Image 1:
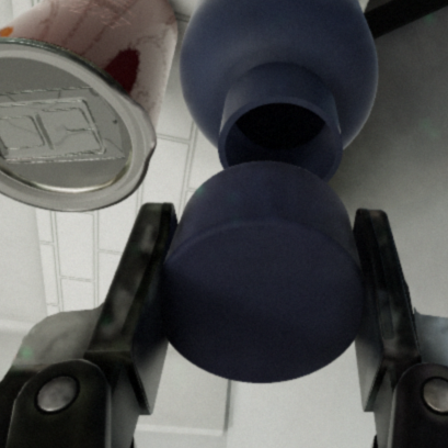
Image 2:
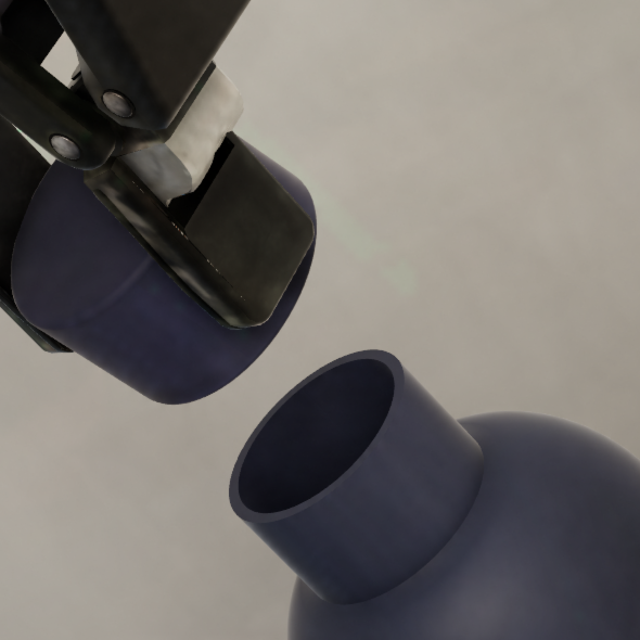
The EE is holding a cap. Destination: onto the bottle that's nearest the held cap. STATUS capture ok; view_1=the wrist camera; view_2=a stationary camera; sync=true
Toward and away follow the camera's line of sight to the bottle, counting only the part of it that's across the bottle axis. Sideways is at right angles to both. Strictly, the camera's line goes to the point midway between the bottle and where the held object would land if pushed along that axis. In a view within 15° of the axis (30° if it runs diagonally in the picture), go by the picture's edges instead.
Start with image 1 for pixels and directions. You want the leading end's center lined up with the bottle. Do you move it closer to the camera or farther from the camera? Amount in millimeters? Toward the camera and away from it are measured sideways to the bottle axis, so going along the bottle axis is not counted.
Closer, 4.7 mm
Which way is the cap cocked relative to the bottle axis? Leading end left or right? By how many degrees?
Right, 1 degree
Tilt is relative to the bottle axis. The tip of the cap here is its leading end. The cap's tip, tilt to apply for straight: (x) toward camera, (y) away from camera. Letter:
x
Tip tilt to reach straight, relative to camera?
13° toward the camera.
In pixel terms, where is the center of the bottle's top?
(281, 152)
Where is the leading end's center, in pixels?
(266, 238)
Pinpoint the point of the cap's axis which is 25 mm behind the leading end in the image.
(263, 304)
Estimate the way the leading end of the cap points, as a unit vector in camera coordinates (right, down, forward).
[-0.06, -0.49, 0.87]
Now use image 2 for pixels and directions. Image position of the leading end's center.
(224, 288)
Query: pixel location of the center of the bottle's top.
(315, 435)
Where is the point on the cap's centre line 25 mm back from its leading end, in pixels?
(111, 213)
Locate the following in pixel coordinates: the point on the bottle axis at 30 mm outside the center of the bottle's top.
(198, 315)
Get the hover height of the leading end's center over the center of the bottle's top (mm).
30.4 mm
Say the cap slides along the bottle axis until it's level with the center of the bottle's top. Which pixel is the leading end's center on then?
(342, 410)
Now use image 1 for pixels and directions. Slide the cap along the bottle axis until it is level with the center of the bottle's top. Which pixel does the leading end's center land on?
(268, 165)
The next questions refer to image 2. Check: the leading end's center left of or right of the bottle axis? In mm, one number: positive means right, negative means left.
5.9
